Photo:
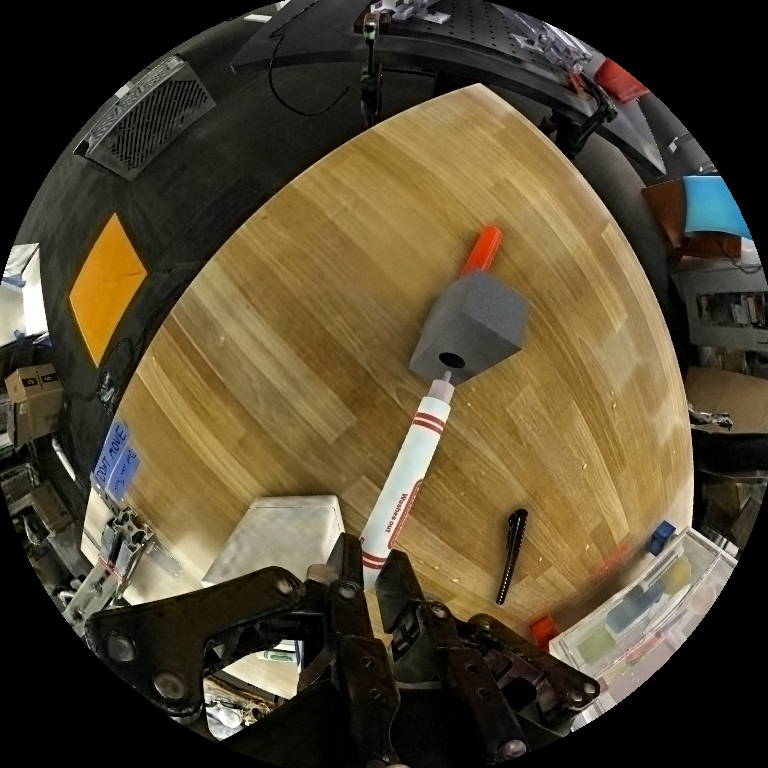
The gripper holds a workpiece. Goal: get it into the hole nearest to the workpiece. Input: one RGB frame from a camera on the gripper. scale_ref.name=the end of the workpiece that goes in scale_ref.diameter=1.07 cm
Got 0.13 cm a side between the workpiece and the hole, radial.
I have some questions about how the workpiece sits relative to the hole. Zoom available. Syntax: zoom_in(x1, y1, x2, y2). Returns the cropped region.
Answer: zoom_in(380, 310, 510, 440)
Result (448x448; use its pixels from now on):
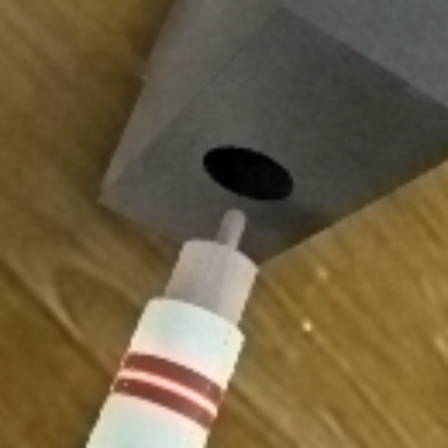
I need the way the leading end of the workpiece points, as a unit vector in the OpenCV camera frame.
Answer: [0.40, -0.87, 0.27]
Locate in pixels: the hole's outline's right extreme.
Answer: [293, 191]
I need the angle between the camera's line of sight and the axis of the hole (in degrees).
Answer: 61 degrees
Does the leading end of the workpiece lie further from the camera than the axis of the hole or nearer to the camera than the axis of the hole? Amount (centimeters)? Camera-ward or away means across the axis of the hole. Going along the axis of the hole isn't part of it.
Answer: further, 0.31 cm
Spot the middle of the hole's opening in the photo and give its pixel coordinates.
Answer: [248, 174]
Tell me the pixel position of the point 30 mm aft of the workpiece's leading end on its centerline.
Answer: [161, 407]
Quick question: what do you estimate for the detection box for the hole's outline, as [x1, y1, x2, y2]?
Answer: [203, 146, 293, 200]
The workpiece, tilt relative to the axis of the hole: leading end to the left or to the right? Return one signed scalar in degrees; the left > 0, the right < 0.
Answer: -1
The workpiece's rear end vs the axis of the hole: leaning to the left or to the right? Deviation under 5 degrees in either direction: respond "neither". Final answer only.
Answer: neither
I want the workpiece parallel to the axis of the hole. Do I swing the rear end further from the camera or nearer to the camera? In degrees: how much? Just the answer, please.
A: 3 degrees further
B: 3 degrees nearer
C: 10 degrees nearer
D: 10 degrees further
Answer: B
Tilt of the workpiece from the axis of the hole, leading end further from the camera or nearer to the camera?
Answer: nearer
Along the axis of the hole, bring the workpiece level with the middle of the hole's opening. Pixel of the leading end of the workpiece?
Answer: [247, 185]
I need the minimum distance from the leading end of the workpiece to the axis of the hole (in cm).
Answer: 0.31 cm
